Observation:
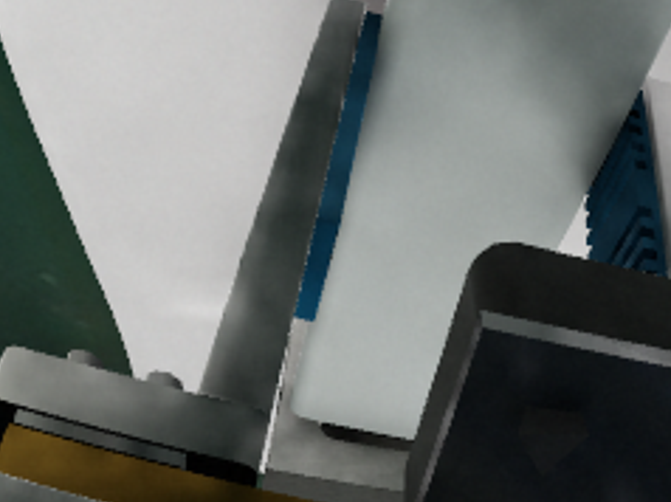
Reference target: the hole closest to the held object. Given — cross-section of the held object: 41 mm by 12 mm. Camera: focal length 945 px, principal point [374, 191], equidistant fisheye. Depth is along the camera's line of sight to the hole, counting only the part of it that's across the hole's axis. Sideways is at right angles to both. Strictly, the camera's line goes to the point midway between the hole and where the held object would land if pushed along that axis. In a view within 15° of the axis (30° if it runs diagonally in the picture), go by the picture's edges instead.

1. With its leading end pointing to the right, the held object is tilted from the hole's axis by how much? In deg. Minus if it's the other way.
0
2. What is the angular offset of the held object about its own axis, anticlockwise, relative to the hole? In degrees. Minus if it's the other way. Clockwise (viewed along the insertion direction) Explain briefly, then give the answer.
Across its leading end, its midline runs from [290, 392] to [456, 426]
Matched to the hole, that would run from [290, 394] to [456, 424]
So it's rolled about 1° clockwise
Answer: -1
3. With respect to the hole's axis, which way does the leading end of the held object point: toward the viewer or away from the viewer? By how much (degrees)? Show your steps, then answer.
Leading end at [374, 410]
50 mm back along its center line: [421, 289]
If it were straight, that would be at [414, 305]
The difference has a component of 18.4 px away from the viewer
At about 4.22 px/mm, that's 18.4 / 4.22 = 4.4 mm
Its back end leans asin(4.4 / 50) = 5° that way, so its leading end points toward the viewer
Answer: toward, 5 degrees
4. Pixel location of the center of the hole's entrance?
[405, 427]
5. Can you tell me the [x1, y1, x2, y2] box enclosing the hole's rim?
[317, 388, 490, 464]
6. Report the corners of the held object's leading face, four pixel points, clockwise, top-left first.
[295, 372], [457, 405], [454, 447], [286, 414]
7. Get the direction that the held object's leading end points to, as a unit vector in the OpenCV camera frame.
[-0.19, 0.66, 0.72]
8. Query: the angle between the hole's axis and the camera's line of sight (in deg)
26 degrees
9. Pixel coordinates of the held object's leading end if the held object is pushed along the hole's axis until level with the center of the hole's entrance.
[371, 416]
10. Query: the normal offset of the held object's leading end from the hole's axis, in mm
8.7 mm
